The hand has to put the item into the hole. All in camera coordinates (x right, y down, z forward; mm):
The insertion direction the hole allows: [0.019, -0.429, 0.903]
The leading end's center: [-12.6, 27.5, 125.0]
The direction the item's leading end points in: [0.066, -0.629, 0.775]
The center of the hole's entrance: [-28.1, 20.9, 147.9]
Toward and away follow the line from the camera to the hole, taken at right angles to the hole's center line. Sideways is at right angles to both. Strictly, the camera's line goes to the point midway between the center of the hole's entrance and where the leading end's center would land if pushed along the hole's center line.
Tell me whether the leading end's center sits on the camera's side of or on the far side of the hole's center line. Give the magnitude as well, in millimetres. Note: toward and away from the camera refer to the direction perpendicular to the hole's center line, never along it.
camera's side, 8.0 mm

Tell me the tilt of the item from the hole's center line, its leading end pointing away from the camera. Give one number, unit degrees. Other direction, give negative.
-13.9

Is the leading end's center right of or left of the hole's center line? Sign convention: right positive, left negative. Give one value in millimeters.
+14.3
